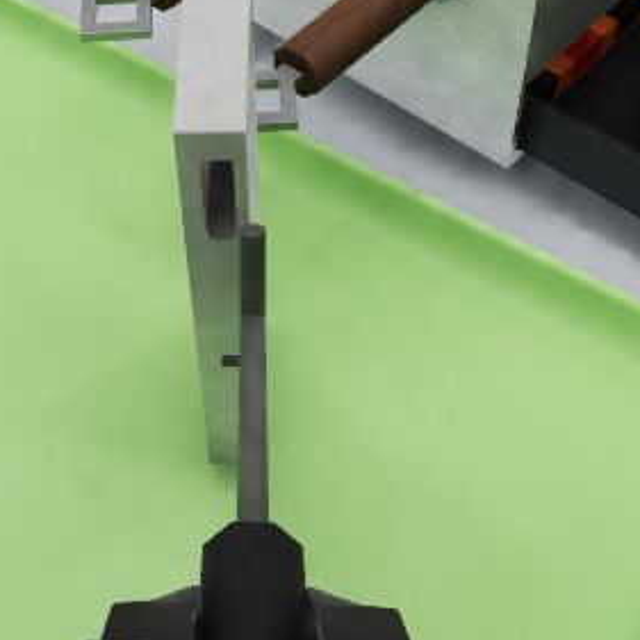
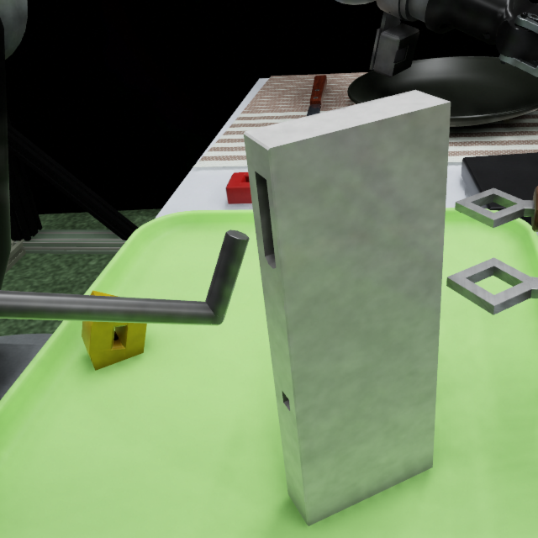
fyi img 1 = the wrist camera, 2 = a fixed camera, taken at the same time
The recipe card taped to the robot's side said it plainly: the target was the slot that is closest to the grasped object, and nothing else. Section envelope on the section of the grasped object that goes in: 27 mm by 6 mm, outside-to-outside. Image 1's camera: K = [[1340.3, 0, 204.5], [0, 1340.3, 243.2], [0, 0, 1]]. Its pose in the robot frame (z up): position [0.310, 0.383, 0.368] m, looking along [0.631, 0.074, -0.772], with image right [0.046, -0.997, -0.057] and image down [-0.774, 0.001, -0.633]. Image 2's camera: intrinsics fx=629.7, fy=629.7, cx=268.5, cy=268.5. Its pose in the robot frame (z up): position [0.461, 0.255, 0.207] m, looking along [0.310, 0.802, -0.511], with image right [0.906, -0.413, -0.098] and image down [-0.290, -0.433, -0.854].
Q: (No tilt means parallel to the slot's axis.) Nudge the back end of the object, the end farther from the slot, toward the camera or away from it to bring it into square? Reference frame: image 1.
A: Away from it

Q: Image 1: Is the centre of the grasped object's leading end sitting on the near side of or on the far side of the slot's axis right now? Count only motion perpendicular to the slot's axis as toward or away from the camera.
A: far side
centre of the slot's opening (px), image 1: [219, 201]
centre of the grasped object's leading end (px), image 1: [252, 275]
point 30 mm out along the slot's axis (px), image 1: [214, 302]
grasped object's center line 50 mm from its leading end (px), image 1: [252, 389]
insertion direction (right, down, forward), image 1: [0.04, -0.77, 0.63]
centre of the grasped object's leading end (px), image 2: [233, 280]
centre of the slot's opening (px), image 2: [265, 222]
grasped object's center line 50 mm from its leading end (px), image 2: [42, 266]
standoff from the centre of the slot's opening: 0.0143 m
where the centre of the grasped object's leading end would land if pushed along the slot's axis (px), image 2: [281, 265]
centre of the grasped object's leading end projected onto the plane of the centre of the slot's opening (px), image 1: [254, 228]

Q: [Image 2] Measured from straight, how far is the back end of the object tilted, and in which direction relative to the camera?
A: 15°, toward the camera

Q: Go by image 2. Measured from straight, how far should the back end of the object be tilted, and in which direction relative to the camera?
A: 15°, away from the camera
